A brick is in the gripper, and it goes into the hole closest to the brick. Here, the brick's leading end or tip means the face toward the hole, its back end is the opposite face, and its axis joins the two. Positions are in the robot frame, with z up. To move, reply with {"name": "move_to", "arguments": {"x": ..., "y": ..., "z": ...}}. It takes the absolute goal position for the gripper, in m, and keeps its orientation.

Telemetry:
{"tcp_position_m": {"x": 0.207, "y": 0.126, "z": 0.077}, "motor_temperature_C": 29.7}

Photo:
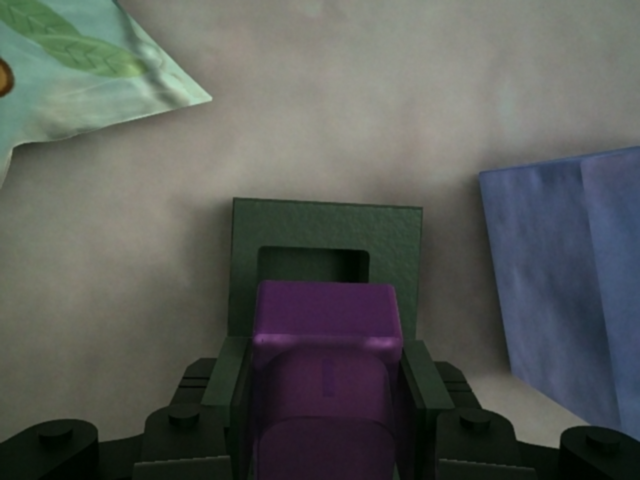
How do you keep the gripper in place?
{"name": "move_to", "arguments": {"x": 0.207, "y": 0.126, "z": 0.077}}
